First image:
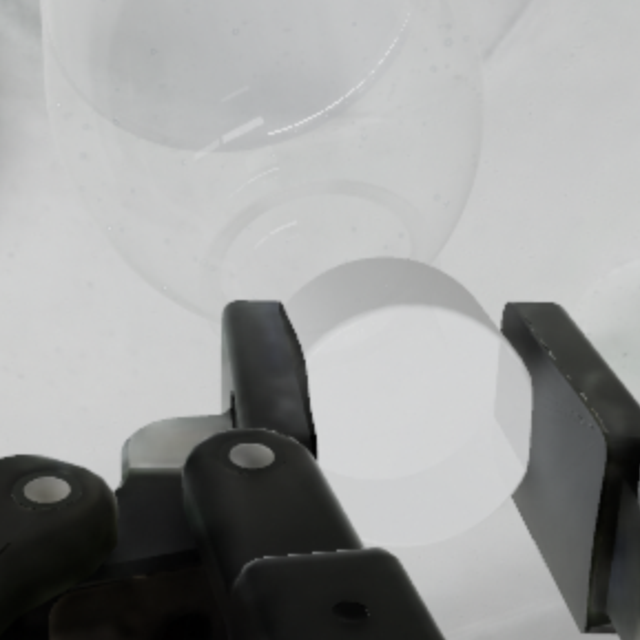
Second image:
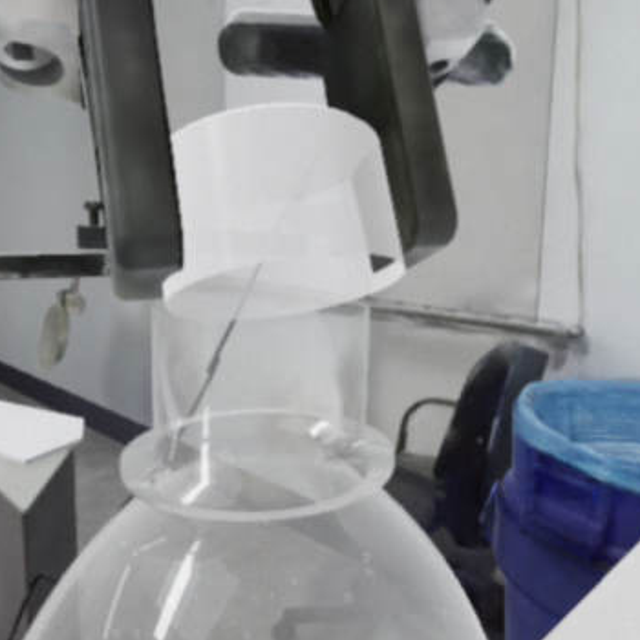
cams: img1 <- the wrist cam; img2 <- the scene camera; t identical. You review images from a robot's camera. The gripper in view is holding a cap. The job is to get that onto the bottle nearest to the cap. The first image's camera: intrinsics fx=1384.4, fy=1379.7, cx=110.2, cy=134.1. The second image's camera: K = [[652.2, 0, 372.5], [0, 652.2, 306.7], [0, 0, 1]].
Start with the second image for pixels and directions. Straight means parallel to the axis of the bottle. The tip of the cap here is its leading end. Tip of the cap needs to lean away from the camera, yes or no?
Yes
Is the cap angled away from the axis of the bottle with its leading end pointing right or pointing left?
right
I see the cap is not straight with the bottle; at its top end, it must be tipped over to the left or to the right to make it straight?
It must be tipped to the right.
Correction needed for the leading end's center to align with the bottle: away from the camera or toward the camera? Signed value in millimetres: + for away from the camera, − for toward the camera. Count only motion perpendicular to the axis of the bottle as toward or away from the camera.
-3
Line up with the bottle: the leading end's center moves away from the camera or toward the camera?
toward
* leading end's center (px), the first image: (379, 370)
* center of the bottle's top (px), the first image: (321, 284)
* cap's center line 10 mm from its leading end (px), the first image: (395, 402)
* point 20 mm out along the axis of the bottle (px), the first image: (352, 388)
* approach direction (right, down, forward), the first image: [-0.07, -0.56, 0.83]
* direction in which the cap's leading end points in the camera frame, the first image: [0.01, -0.21, 0.98]
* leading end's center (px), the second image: (288, 291)
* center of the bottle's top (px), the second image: (262, 443)
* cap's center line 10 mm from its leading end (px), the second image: (276, 216)
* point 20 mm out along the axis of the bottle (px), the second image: (263, 283)
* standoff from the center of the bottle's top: 19 mm
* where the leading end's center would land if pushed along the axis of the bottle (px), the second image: (286, 436)
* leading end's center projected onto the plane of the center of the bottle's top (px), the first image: (348, 273)
